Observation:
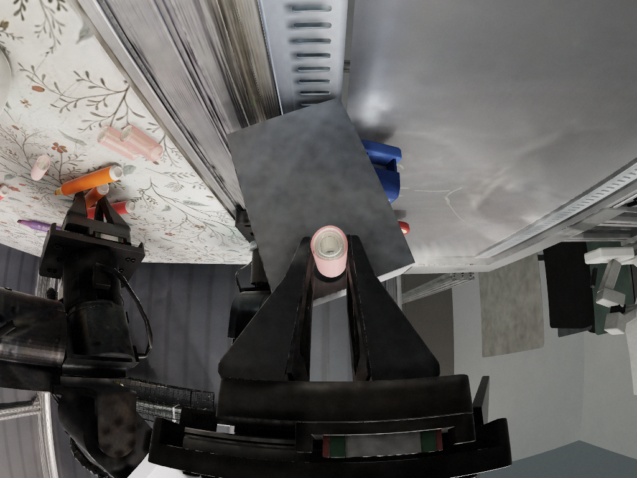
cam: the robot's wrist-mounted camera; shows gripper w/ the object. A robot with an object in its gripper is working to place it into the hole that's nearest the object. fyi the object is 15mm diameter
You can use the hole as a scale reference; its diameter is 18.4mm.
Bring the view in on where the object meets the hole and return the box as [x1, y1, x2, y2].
[280, 220, 380, 320]
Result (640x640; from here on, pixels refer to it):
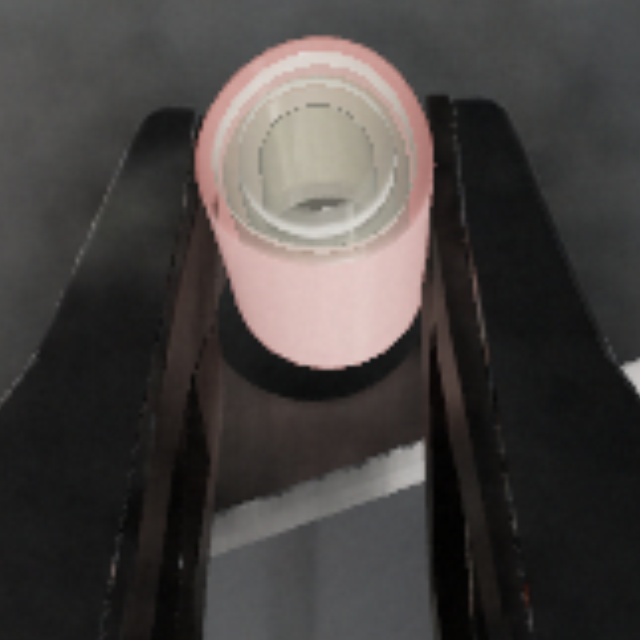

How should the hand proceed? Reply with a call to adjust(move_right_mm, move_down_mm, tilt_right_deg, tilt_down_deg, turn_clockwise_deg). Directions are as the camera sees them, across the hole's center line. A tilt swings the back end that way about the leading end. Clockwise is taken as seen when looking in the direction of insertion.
adjust(-1.2, 0.6, 1, 1, 0)
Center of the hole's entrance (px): (314,284)
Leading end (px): (328,273)
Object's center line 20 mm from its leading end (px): (322,210)
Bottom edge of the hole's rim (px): (315,401)
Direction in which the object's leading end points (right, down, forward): [0.06, 0.28, 0.96]
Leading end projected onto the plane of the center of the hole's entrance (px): (329,277)
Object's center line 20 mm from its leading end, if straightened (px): (325,217)
